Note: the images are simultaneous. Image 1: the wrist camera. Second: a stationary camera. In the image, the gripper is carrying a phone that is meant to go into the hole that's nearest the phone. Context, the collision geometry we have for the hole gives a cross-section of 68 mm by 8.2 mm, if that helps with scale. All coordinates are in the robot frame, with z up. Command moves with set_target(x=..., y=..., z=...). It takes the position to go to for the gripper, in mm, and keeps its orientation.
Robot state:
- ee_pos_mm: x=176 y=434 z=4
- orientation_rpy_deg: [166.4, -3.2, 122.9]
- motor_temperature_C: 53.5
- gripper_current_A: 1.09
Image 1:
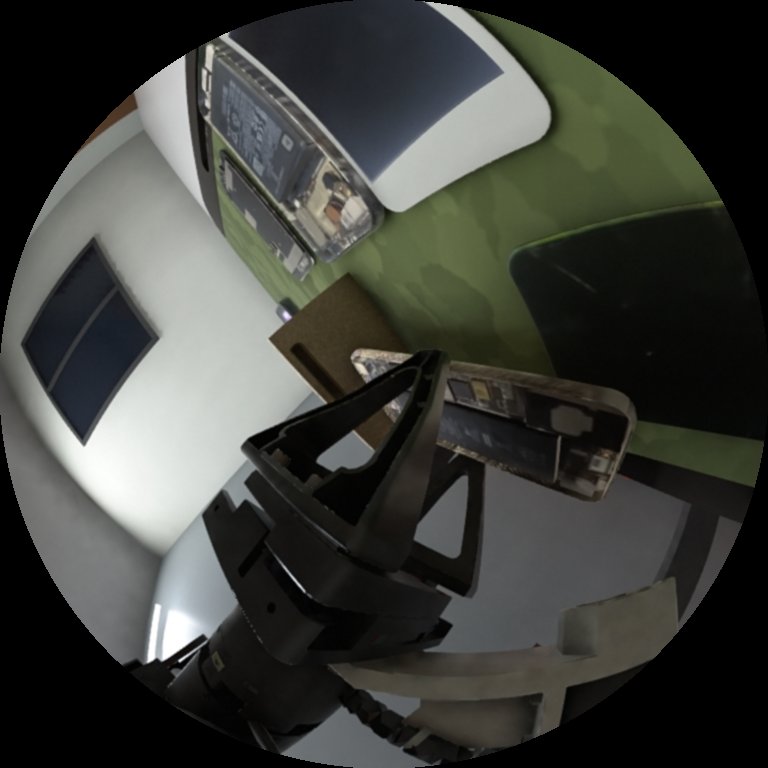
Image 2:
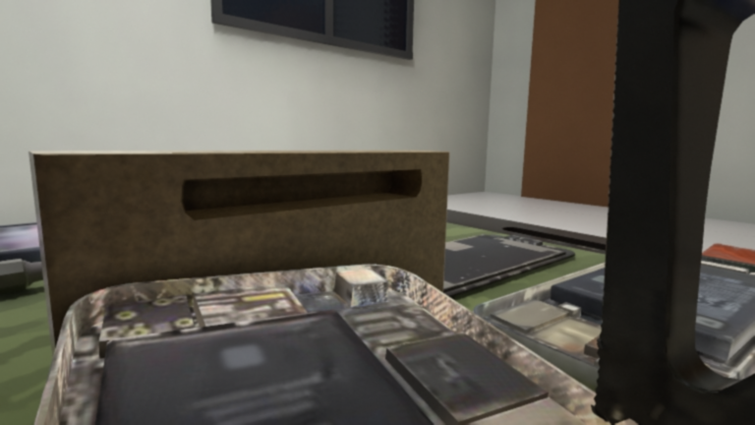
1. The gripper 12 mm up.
set_target(x=176, y=434, z=16)

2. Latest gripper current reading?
1.09 A
